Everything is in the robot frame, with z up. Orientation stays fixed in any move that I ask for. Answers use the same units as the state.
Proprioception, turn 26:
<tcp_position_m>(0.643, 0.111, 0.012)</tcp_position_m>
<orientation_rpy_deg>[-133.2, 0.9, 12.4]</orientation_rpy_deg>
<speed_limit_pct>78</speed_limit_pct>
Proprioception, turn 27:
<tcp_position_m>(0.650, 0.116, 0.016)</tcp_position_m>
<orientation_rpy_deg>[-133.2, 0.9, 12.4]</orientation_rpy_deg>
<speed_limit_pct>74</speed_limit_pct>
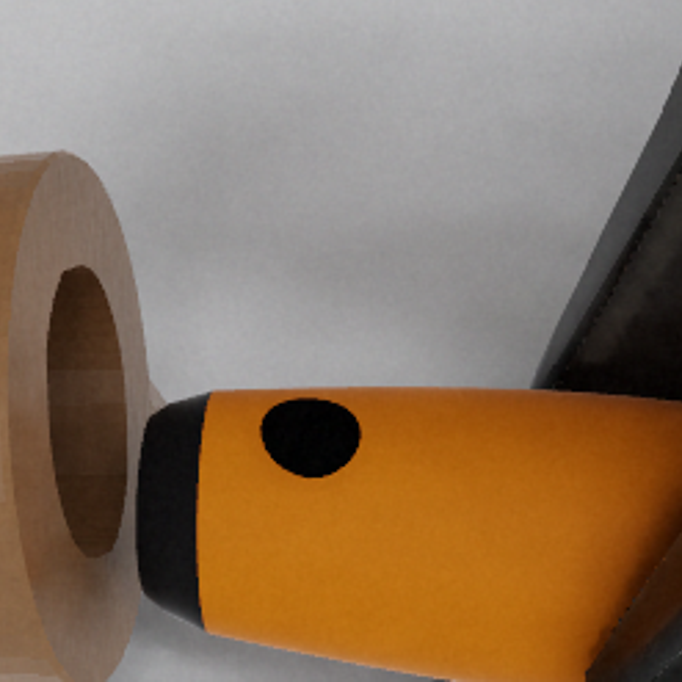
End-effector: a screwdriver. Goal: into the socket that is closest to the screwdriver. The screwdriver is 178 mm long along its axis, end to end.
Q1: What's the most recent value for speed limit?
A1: 74%
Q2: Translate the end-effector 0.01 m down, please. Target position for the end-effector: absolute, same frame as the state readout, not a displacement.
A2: (0.650, 0.116, 0.006)
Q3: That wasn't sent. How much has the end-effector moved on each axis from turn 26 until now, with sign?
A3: (0.007, 0.005, 0.004)
